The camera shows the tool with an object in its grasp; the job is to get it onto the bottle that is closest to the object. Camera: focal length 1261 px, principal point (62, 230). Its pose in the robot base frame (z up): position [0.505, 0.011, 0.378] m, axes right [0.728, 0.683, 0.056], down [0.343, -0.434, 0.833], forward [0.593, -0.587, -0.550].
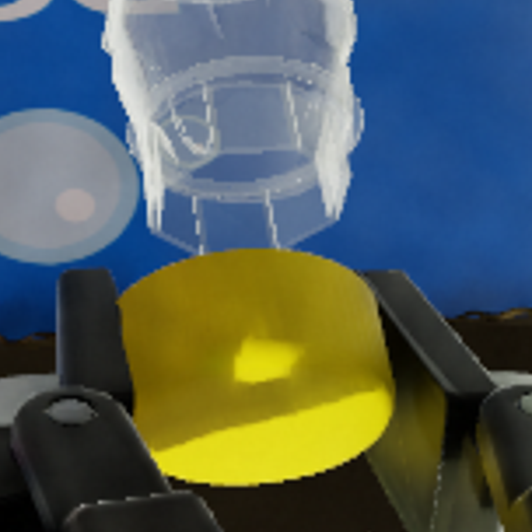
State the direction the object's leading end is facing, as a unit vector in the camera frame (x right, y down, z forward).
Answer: [-0.04, -0.80, 0.60]
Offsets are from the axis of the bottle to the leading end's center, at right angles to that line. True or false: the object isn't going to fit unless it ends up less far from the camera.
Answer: False
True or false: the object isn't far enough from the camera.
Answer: True
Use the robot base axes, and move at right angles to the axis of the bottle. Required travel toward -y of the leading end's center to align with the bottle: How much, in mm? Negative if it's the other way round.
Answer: 2.4
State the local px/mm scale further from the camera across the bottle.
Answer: 3.8
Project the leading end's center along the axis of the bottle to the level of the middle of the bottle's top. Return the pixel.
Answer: (216, 173)
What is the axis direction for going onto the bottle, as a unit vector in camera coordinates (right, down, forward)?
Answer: [-0.06, -0.83, 0.55]
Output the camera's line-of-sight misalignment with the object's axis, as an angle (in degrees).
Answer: 58
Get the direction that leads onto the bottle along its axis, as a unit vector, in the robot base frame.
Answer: [0.00, 0.00, -1.00]
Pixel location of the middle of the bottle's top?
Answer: (248, 205)
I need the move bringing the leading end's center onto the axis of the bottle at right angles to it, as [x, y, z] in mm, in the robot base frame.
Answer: [9.8, -2.4, 0.0]
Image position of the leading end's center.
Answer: (239, 323)
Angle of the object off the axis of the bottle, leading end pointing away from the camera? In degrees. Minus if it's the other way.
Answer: 3
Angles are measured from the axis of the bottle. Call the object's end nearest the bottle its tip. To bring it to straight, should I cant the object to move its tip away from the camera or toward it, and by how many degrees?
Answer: Tip toward the camera, 3°
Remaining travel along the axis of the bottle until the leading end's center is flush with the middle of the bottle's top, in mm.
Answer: 24.2 mm
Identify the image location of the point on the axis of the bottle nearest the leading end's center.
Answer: (272, 351)
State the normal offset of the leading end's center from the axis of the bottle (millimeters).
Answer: 10.1
